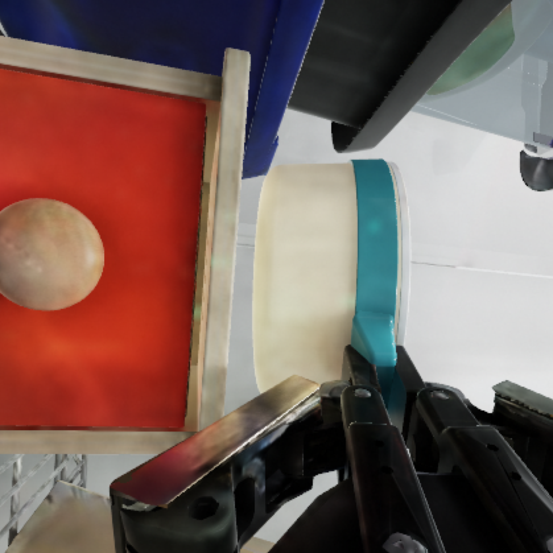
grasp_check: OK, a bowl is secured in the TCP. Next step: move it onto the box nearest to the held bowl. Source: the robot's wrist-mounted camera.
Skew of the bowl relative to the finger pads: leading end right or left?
Left
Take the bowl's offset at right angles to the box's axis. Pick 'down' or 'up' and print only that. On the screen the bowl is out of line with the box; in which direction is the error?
down
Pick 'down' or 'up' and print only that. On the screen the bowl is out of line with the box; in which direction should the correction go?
up
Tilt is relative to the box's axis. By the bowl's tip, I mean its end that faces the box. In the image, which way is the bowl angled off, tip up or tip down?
Tip down
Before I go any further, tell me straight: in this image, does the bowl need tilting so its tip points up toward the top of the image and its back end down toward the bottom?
Yes
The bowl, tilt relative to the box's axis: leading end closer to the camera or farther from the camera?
Farther
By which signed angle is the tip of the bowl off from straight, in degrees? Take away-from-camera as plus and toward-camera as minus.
+14°
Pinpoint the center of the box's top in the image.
[222, 275]
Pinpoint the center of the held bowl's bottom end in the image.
[264, 285]
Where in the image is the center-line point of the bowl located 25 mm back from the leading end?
[311, 287]
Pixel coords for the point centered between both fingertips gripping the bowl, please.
[370, 368]
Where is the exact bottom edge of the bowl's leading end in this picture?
[260, 390]
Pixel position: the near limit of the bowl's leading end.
[251, 287]
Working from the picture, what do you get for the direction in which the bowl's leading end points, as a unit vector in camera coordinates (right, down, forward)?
[-1.00, -0.04, 0.04]
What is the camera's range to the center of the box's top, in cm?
22.0 cm
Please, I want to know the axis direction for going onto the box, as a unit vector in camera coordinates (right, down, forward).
[-0.98, -0.07, -0.21]
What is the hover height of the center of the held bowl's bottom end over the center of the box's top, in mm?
21.9
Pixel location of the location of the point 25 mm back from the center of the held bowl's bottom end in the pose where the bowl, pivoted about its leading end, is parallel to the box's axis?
[310, 289]
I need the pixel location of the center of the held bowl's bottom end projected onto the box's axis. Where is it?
[264, 279]
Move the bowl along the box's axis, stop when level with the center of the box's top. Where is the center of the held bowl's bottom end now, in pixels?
[221, 282]
